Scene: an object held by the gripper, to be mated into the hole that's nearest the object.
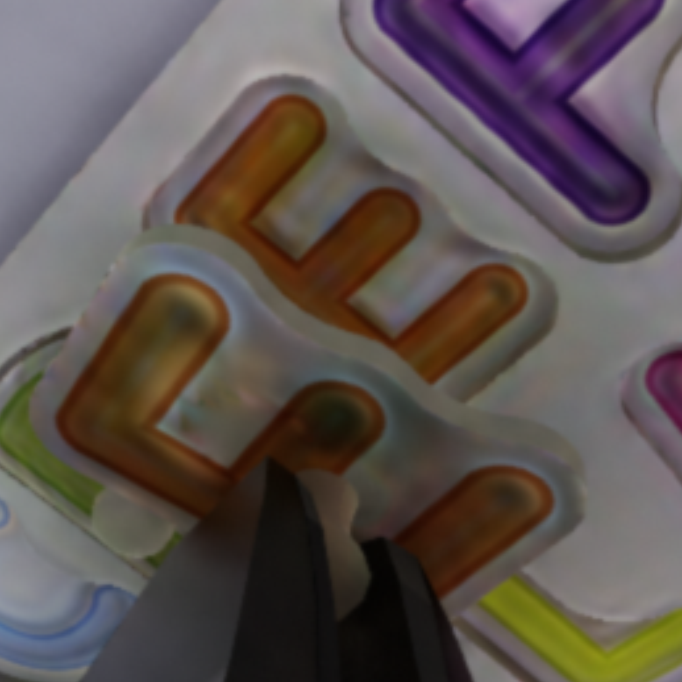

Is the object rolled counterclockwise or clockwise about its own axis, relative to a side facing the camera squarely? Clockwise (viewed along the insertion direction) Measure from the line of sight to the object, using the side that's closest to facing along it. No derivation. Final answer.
Clockwise

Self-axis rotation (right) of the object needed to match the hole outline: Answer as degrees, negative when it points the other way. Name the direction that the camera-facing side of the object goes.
6.6

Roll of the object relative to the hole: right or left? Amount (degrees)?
Left, 6.6°

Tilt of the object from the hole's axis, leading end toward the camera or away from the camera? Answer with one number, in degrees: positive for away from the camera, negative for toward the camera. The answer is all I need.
-7.7

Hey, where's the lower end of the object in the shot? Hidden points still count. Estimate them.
(300, 437)

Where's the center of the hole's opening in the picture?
(343, 270)

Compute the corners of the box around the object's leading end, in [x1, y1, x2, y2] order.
[46, 222, 585, 608]

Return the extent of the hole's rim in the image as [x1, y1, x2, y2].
[143, 77, 555, 436]

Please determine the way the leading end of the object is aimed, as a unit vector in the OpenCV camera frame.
[0.20, -0.53, 0.82]

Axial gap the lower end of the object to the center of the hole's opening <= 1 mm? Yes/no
No

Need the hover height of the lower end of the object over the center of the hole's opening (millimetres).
31 mm

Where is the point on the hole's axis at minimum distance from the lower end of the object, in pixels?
(299, 437)

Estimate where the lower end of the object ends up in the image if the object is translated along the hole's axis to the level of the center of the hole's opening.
(344, 270)
